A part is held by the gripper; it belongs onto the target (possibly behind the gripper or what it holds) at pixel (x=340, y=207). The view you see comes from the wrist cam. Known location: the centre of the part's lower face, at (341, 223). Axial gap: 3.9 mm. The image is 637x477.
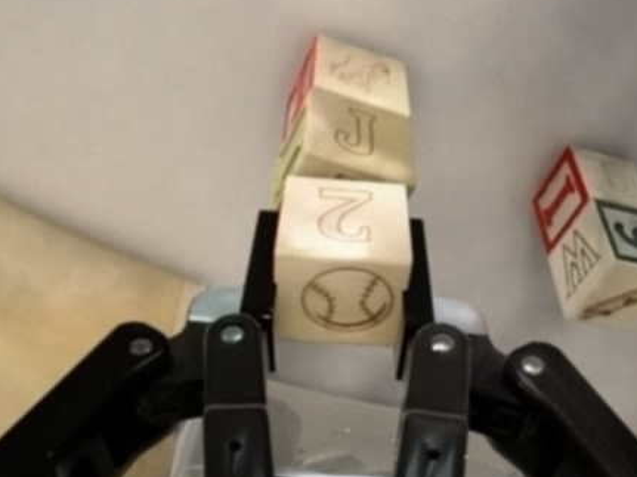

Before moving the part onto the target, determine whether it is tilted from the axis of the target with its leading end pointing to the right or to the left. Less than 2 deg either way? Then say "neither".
neither
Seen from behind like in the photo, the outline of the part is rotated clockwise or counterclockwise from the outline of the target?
counterclockwise
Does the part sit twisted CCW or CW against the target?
It sits twisted 18° CCW.
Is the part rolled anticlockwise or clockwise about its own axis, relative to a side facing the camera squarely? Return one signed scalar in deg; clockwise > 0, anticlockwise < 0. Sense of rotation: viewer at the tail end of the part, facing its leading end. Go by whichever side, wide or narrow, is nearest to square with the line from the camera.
3
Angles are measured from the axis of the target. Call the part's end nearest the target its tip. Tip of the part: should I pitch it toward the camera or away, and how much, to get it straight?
Toward, 6°
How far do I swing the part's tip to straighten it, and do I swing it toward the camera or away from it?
6°, toward the camera
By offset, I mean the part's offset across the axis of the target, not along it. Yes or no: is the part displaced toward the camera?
No
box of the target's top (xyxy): [266, 149, 418, 257]
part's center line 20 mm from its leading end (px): (339, 274)
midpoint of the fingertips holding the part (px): (340, 241)
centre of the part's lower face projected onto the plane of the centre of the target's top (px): (341, 213)
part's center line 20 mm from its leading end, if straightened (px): (340, 281)
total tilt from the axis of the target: 6 deg
